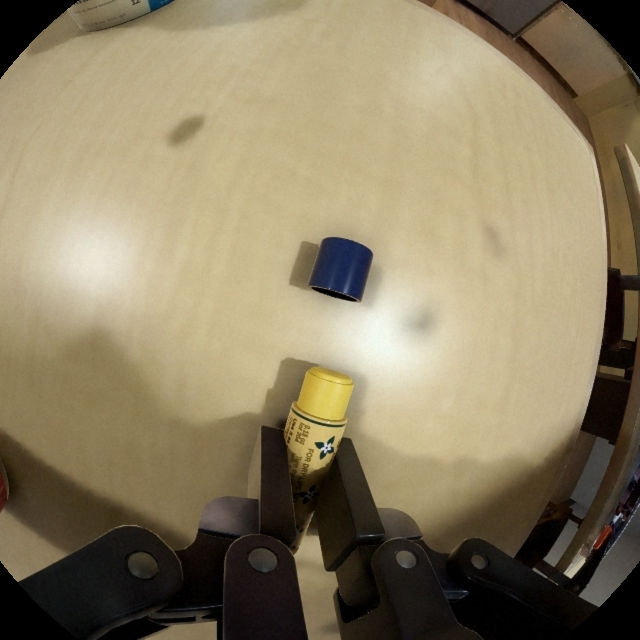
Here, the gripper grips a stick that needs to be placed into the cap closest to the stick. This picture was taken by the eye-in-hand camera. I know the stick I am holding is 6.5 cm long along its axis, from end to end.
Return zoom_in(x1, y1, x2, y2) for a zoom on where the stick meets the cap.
zoom_in(230, 280, 500, 550)
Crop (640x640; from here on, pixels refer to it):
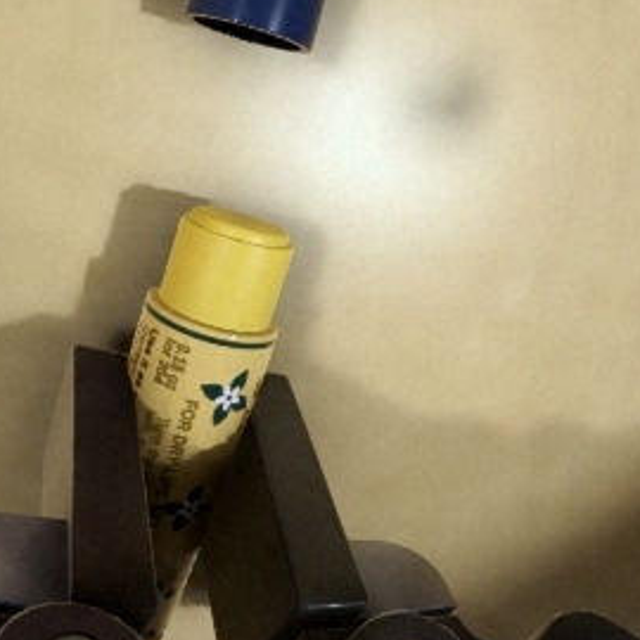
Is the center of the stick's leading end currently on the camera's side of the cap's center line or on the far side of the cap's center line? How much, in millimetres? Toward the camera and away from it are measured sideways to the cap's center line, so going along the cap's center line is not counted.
Unclear from this view: somewhere between 8.0 mm to the camera's side and 2.0 mm to the far side. A closer look or another angle would help.
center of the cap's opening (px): [246, 34]
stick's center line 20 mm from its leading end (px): [193, 373]
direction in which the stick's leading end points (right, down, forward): [0.28, -0.96, 0.03]
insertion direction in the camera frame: [0.28, -0.96, 0.02]
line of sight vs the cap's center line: 83°
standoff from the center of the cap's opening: 20.8 mm
